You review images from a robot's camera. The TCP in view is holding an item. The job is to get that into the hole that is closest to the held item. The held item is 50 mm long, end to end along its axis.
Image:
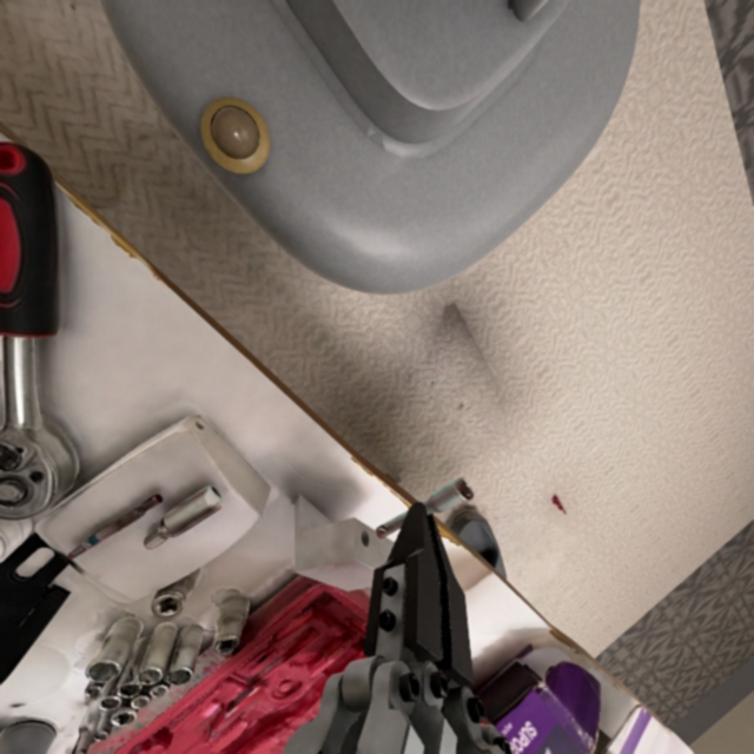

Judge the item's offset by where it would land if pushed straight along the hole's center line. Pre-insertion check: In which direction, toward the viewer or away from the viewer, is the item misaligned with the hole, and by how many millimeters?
Away from the viewer, 4 mm

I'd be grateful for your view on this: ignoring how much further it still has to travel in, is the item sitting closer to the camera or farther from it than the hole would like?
farther
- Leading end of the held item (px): (378, 533)
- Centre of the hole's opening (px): (365, 538)
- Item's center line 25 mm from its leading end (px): (422, 510)
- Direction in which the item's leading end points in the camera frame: [-0.79, 0.54, 0.28]
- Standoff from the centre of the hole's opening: 0.5 cm
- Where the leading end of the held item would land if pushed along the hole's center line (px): (368, 536)
